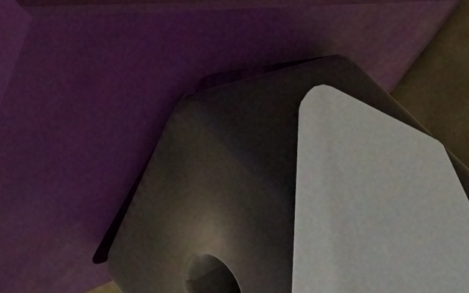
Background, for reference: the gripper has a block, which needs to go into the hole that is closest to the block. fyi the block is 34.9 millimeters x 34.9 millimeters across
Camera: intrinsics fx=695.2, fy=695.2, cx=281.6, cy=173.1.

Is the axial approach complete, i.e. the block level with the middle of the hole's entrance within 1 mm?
yes
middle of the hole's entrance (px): [223, 156]
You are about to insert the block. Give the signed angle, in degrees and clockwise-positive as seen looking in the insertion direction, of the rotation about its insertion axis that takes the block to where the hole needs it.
+6°
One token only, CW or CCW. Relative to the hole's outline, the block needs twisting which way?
CW
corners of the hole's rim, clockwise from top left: [193, 76], [350, 52], [242, 206], [85, 270]
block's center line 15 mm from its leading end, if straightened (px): [289, 227]
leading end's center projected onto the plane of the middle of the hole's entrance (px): [216, 148]
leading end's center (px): [220, 152]
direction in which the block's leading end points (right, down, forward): [-0.66, -0.69, 0.30]
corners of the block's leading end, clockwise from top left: [171, 89], [341, 45], [251, 193], [95, 264]
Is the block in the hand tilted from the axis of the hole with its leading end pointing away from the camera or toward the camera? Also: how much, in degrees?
away, 1°
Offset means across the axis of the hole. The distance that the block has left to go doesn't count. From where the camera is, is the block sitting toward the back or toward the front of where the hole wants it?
front
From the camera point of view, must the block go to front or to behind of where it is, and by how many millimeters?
To behind, 4.4 mm
